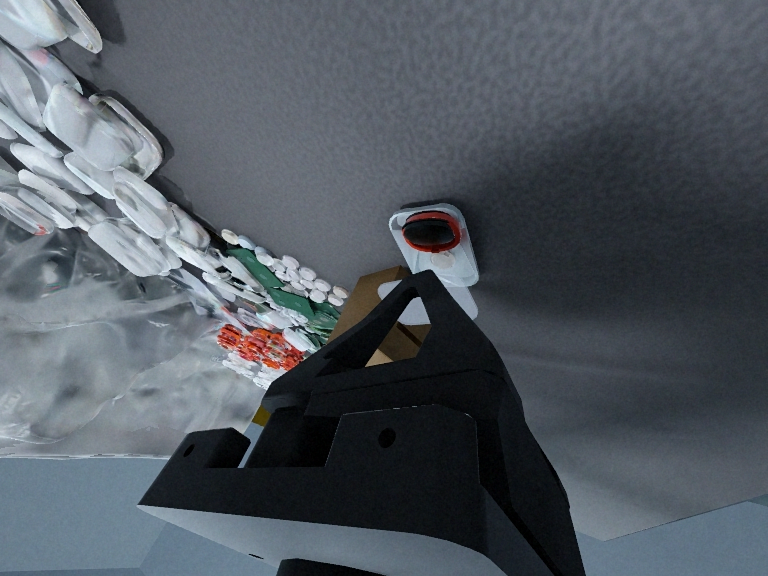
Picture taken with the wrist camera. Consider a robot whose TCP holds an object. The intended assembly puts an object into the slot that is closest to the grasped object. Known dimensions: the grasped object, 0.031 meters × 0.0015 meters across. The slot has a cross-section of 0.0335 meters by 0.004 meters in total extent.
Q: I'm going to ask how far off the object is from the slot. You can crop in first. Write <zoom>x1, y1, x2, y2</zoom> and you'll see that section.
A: <zoom>320, 190, 560, 430</zoom>
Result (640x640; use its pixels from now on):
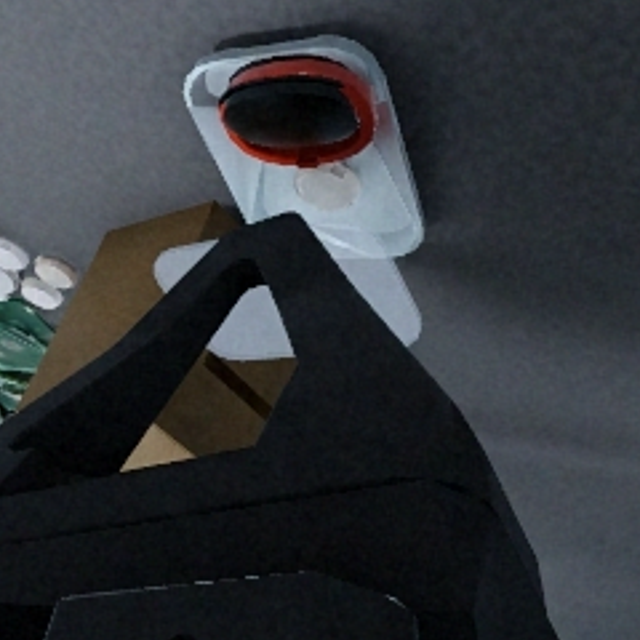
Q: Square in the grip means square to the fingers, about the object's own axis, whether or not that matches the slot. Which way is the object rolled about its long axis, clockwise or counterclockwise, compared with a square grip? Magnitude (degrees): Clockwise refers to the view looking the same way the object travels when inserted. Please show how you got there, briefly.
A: Across its leading end, its midline runs from [149, 266] to [210, 351]
Square in the fingers, that would run from [150, 265] to [209, 352]
So it's rolled about 2° counterclockwise
Answer: counterclockwise, 2 deg
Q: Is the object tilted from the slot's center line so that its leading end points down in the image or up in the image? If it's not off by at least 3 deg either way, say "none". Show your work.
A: Leading end at [181, 310]
30 mm back along its center line: [311, 293]
If it were straight, that would be at [300, 291]
The difference has a component of 2.5 px down in the image
At about 5.54 px/mm, that's 2.5 / 5.54 = 0.5 mm
Its back end leans asin(0.5 / 30) = 1° that way, so its leading end points up in the image
Answer: none
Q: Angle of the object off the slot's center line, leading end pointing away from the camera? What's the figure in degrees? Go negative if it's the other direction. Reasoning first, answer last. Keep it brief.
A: If it were straight, the object would be seen about 46° from end-on
It's seen about 53° from end-on
Its back end leans 53 - 46 = 7° farther from the camera, so its leading end points closer to the camera
Answer: -7
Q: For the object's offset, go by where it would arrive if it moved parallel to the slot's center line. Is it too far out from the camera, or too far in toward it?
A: Too far in toward the camera, 20.6 mm.
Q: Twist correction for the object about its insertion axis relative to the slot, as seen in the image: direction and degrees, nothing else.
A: counterclockwise 7°
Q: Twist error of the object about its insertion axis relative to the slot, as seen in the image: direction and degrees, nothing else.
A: clockwise 7°
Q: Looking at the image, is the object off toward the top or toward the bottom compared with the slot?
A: It's off toward the top of the image.
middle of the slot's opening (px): [250, 397]
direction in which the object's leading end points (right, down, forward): [-0.79, 0.14, 0.60]
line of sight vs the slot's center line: 51 deg
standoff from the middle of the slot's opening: 1.1 mm
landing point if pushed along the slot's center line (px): [177, 311]
